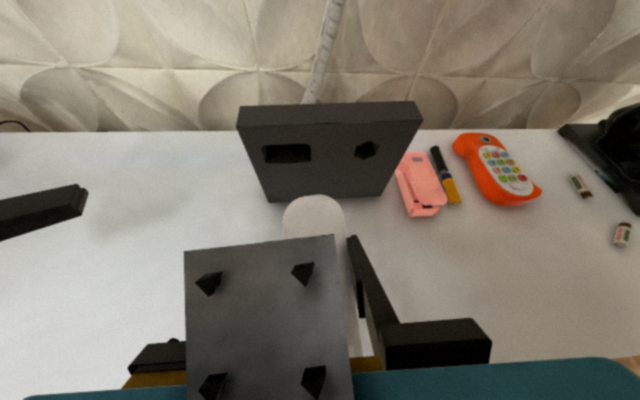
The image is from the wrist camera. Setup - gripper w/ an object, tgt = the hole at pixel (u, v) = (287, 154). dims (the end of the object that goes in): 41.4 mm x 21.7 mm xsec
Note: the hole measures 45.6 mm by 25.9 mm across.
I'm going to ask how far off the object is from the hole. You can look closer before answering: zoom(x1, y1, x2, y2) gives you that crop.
zoom(210, 40, 430, 260)
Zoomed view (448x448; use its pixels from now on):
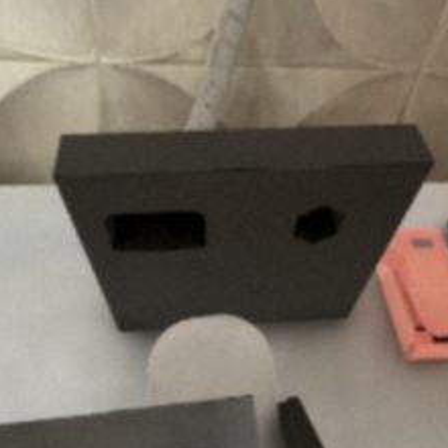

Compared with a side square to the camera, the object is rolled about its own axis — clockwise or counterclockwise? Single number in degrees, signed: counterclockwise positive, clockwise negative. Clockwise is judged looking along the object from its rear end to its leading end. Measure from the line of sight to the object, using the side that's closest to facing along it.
+8

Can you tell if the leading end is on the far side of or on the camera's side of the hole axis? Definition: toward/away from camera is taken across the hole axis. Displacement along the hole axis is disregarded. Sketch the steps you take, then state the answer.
Leading end at (207, 321), hole at (157, 233)
Gap along the axis ≈ 60.8 mm
Pushed straight in, it lands at (199, 201)
Its miss has a component of 32.2 px towards the camera
Scale that way ≈ 1.64 px/mm
Offset = 32.2 / 1.64 = 19.6 mm
=> camera's side

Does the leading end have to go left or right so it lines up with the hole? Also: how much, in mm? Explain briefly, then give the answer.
Leading end at (207, 321), hole at (157, 233)
Gap along the axis ≈ 60.8 mm
Pushed straight in, it lands at (199, 201)
Its miss has a component of 42.7 px right
Scale that way ≈ 2.23 px/mm
Offset = 42.7 / 2.23 = 19.1 mm
=> left, 19.1 mm

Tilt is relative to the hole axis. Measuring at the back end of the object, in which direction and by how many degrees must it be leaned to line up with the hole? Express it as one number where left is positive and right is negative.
+3°

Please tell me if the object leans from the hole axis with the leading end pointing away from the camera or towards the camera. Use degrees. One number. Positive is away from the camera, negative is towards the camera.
-15

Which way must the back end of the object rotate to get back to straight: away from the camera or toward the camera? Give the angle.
Toward the camera, 15°

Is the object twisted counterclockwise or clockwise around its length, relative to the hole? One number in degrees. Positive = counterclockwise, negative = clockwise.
+10

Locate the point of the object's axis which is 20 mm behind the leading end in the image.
(213, 377)

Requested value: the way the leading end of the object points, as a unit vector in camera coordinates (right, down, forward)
[-0.11, -0.96, 0.25]
